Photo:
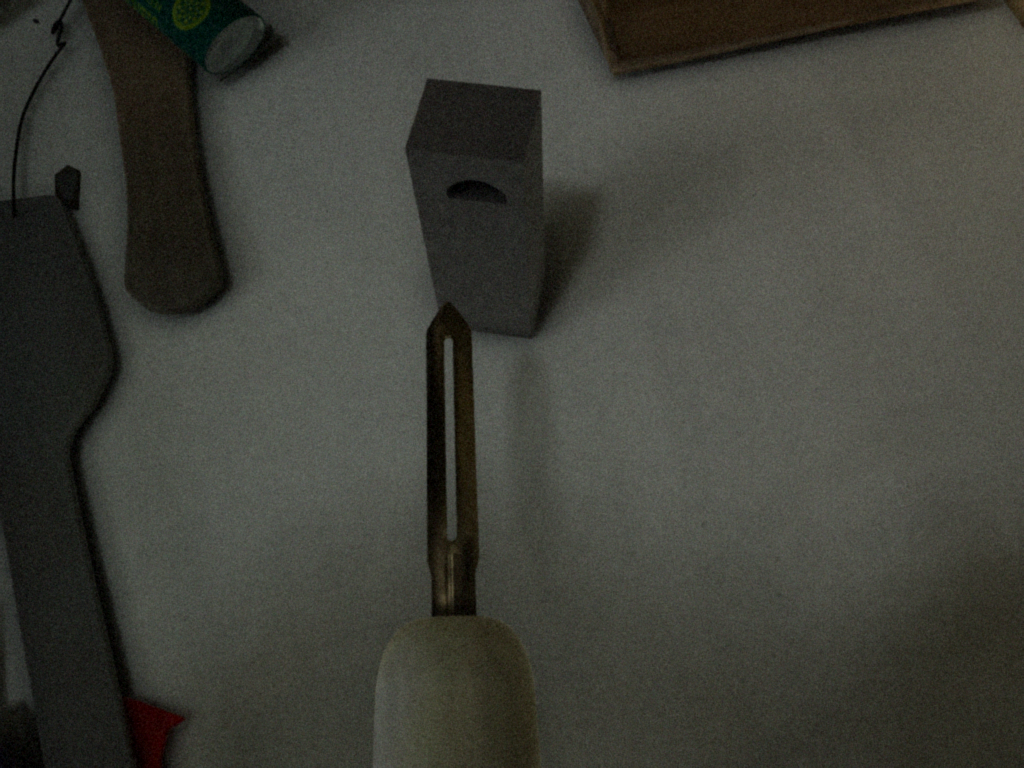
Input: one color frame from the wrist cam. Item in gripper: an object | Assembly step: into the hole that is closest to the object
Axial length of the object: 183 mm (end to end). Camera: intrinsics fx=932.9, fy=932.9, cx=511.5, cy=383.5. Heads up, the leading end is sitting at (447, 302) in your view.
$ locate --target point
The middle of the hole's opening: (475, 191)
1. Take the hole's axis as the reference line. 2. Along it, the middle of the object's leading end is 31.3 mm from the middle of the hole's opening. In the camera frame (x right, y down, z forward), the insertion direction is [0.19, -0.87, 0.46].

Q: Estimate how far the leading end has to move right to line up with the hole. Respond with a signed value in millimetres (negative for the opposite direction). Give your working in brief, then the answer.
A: Leading end at (447, 302), hole at (475, 191)
Gap along the axis ≈ 31.3 mm
Pushed straight in, it lands at (476, 191)
Its miss has a component of 0.9 px right
Scale that way ≈ 4.29 px/mm
Offset = 0.9 / 4.29 = 0.2 mm
Answer: -0.2

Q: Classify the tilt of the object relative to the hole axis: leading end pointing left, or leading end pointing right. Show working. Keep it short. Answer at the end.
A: Leading end at (447, 302)
50 mm back along its center line: (451, 520)
If it were straight, that would be at (391, 515)
The difference has a component of 59.1 px right
At about 5.16 px/mm, that's 59.1 / 5.16 = 11.5 mm
Its tail end leans asin(11.5 / 50) = 13° that way, so its leading end points left
Answer: Left
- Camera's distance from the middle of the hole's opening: 22.3 cm
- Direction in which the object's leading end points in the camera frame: [-0.05, -0.89, 0.46]
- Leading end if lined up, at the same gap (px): (446, 301)
